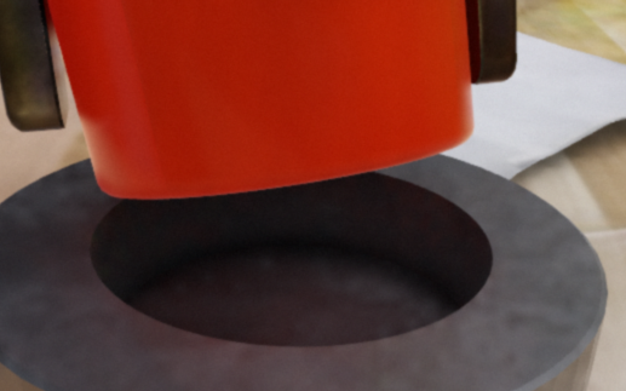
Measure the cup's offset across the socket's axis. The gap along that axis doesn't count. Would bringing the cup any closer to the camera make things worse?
No
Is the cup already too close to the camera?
No
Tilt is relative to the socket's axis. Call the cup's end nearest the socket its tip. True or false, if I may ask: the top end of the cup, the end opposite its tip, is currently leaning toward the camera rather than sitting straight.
False
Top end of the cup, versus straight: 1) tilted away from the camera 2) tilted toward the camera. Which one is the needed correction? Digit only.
2
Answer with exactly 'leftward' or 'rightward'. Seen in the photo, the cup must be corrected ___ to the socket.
rightward
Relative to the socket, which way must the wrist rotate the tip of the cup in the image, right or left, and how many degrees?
Left, 11 degrees
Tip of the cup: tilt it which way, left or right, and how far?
11° to the left
